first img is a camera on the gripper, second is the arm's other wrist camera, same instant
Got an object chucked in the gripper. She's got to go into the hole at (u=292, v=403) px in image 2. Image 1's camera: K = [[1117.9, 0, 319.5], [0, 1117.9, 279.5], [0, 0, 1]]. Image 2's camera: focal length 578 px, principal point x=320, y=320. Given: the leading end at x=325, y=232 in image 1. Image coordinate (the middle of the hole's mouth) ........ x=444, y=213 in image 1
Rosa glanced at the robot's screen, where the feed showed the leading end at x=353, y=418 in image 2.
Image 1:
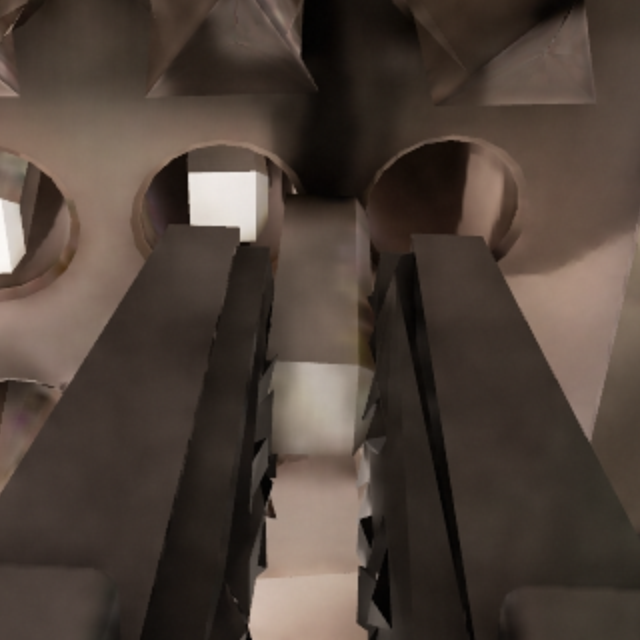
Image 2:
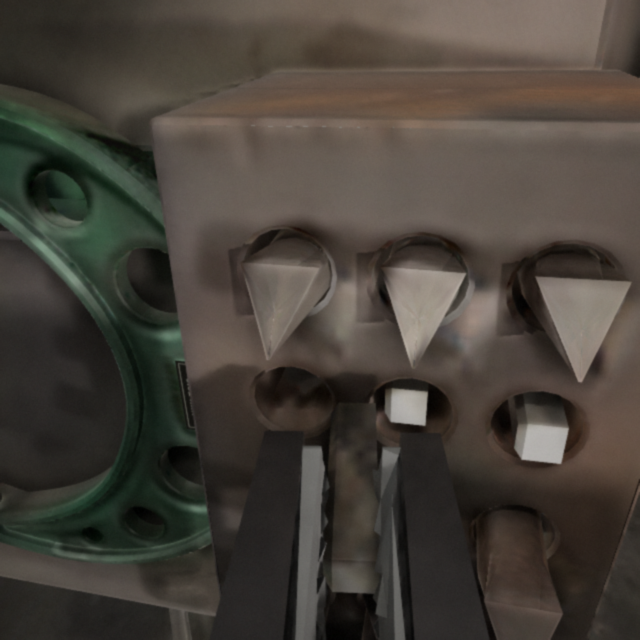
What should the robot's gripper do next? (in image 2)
Swing the object's rear end 10° left and 3° closer to the camera, pivoting on its leading end. Shift the object 9.0 mm left and 2.7 mm farther from the camera. Then slide it straight in.
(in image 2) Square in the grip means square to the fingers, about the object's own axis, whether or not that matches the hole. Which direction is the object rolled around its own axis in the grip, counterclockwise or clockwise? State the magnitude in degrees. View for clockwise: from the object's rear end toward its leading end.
clockwise, 1°
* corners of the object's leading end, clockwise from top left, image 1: x=286, y=192, x=369, y=197, x=364, y=271, x=283, y=267
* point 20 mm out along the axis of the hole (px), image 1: x=514, y=374
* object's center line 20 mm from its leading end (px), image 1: x=319, y=376
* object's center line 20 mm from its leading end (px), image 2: x=351, y=547
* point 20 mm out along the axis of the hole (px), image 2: x=249, y=506
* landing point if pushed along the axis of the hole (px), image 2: x=355, y=409
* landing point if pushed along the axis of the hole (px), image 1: x=322, y=218
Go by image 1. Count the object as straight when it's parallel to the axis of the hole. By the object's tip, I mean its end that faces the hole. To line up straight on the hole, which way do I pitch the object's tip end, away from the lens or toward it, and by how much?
Toward the lens, 9°
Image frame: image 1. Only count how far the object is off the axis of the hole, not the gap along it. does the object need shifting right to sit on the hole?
yes
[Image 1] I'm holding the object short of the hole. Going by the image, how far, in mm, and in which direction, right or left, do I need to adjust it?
8.8 mm, right
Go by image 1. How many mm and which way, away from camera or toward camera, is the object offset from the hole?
3.2 mm toward the camera.
